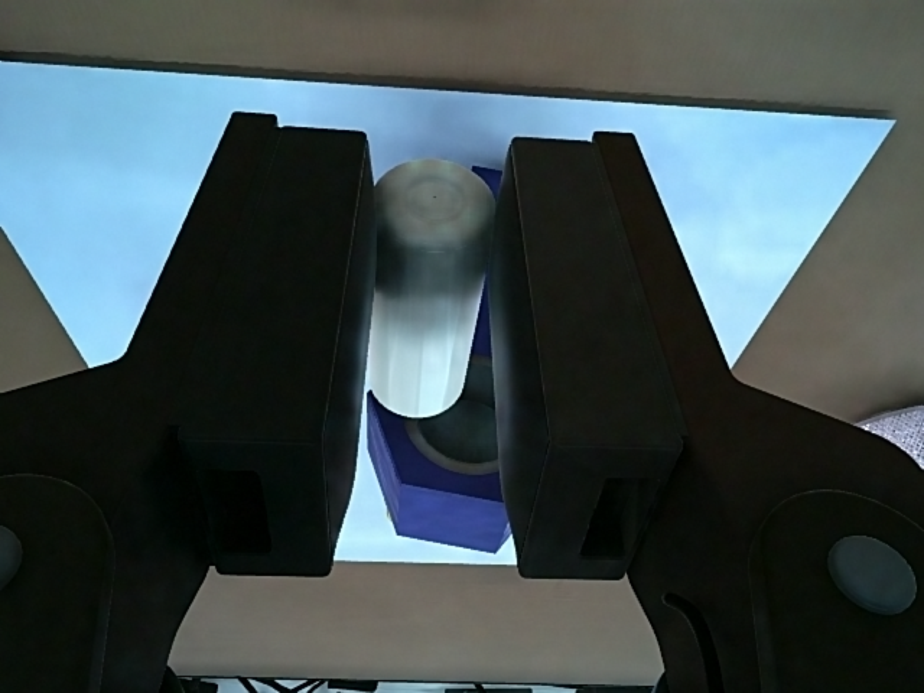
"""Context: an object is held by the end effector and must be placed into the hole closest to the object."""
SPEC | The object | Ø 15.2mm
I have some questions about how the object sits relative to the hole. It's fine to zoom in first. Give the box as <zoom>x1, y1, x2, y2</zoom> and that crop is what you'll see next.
<zoom>160, 130, 610, 580</zoom>
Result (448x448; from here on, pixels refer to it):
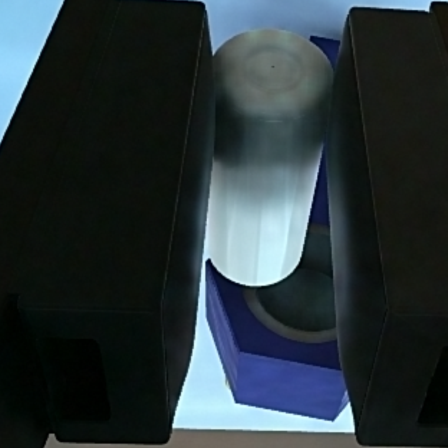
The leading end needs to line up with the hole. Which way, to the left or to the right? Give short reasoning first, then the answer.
Leading end at (254, 245), hole at (310, 279)
Gap along the axis ≈ 14.9 mm
Pushed straight in, it lands at (250, 291)
Its miss has a component of 56.6 px to the left
Scale that way ≈ 5.59 px/mm
Offset = 56.6 / 5.59 = 10.1 mm
So: right
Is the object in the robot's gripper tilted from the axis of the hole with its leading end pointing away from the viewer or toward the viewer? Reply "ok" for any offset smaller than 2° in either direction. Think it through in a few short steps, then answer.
If it were straight, the object would be seen about 33° from end-on
It's seen about 32° from end-on
Its back end leans 33 - 32 = 1° toward the viewer, so its leading end points away from the viewer
So: ok
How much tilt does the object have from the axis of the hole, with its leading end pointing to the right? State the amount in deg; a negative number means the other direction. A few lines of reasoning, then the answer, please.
Leading end at (254, 245)
30 mm back along its center line: (267, 119)
If it were straight, that would be at (266, 116)
The difference has a component of 1.3 px to the right
At about 7.92 px/mm, that's 1.3 / 7.92 = 0.2 mm
Its back end leans asin(0.2 / 30) = 0° that way
So: 0
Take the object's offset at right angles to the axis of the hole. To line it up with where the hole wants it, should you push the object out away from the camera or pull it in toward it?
Push out
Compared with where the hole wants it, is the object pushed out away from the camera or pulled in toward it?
Pulled in
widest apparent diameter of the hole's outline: 115 px
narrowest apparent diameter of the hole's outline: 99 px
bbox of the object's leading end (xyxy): [207, 207, 302, 287]
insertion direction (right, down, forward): [-0.10, 0.58, 0.81]
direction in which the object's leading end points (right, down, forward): [-0.10, 0.57, 0.82]
